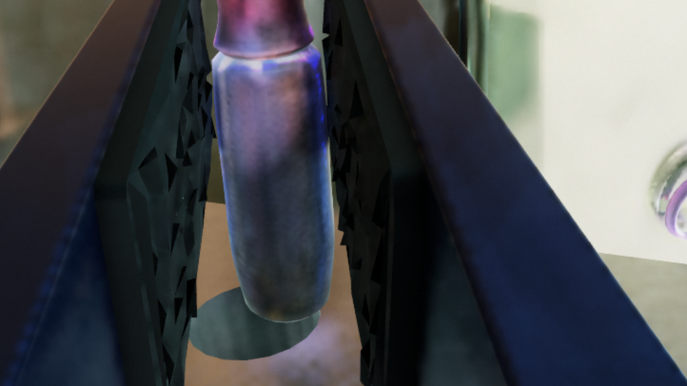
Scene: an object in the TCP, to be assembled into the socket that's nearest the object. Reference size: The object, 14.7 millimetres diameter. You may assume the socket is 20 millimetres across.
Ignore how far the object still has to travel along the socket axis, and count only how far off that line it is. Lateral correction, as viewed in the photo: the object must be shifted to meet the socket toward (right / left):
Left
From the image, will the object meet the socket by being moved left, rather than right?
Yes
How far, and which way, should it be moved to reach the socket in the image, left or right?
5.4 mm left
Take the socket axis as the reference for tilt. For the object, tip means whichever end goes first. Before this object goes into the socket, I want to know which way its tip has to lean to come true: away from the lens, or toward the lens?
Toward the lens
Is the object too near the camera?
Yes
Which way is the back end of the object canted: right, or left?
It's canted right.
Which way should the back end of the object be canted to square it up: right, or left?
It should be canted left.
